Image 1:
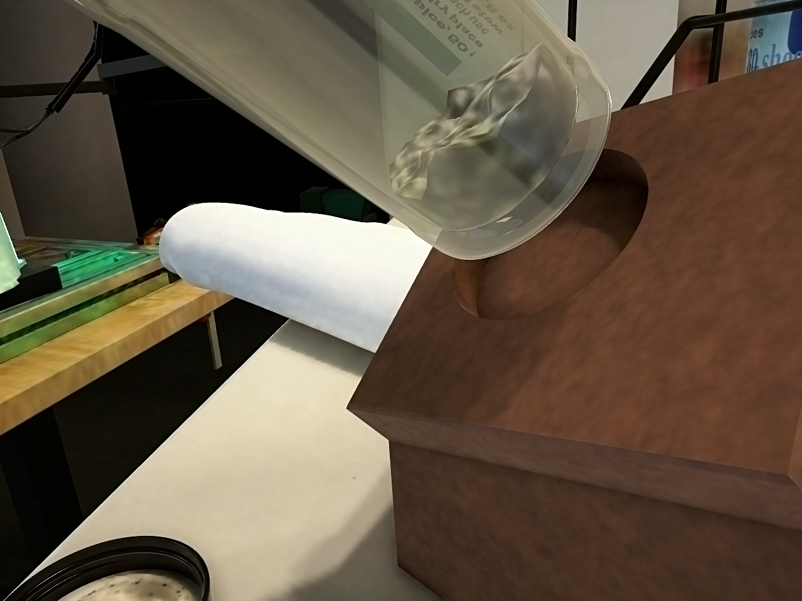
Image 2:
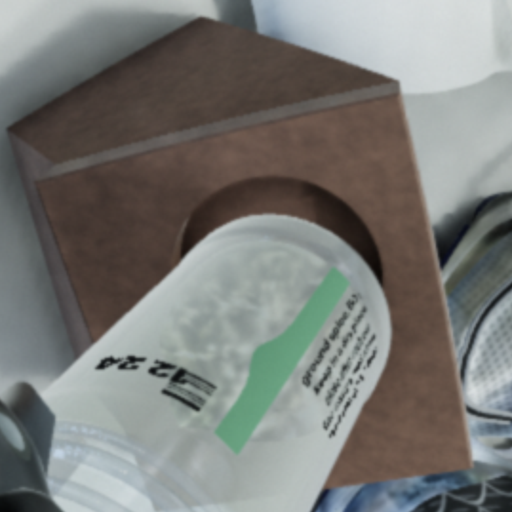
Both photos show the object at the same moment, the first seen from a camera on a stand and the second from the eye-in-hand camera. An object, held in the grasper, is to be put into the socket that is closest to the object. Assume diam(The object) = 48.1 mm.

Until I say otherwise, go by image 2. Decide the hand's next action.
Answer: Tilt the object's tail end 11° right and 5° to the near side, pivoting on its leading end. Shift the object 4 mm left and 1 mm to the near side. Then push it straight in.
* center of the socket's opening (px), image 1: [540, 230]
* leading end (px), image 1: [511, 161]
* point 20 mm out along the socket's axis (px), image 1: [491, 168]
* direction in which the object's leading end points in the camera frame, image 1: [0.72, 0.41, 0.57]
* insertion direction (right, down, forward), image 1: [0.63, 0.59, 0.50]
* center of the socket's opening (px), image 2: [275, 278]
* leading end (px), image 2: [283, 317]
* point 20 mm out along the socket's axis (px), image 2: [264, 312]
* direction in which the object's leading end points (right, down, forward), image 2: [0.39, -0.52, 0.76]
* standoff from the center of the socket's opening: 18 mm
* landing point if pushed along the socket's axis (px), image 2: [292, 286]
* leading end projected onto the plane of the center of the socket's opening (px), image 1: [555, 217]
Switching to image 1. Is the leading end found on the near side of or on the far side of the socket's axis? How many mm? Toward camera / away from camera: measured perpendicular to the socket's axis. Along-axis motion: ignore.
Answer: 0 mm
